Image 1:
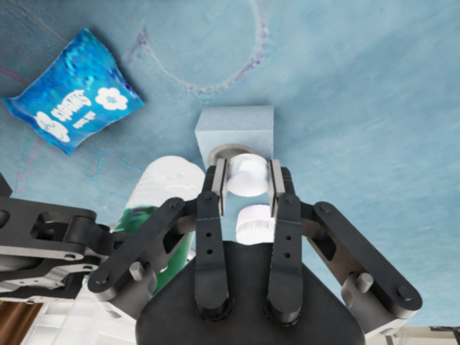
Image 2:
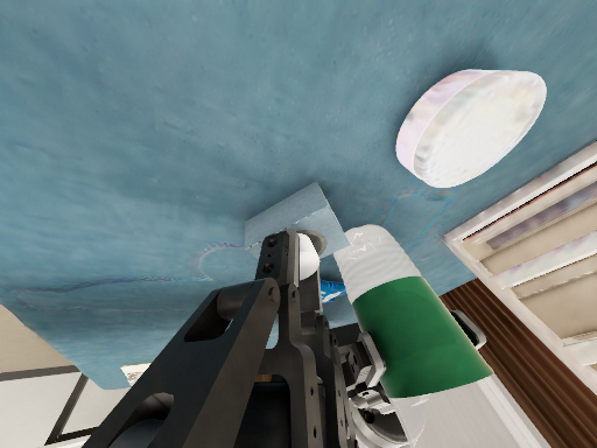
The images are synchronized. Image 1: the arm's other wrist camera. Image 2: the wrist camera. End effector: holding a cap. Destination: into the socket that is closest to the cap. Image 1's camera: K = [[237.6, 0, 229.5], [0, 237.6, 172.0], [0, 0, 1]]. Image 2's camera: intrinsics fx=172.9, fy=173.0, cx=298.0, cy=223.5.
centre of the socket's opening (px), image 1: (235, 164)
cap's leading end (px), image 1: (247, 165)
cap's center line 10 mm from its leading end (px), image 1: (247, 176)
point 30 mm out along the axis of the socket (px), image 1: (230, 195)
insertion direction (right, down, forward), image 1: [0.14, -0.74, 0.66]
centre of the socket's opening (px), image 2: (300, 249)
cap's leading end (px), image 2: (292, 247)
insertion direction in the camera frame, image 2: [-0.19, -0.69, 0.69]
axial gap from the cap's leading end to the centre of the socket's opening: 3.5 mm
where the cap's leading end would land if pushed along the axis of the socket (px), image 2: (291, 244)
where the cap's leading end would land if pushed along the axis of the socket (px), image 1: (248, 162)

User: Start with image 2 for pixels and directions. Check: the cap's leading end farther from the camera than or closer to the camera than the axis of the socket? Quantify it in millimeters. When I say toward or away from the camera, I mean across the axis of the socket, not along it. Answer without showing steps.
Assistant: 8.5 mm closer

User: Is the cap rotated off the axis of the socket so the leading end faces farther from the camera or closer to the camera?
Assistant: farther

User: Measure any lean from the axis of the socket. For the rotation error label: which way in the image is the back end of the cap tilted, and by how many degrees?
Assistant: Right, 4°

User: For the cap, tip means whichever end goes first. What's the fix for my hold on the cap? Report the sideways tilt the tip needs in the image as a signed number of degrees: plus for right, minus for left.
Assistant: 4°
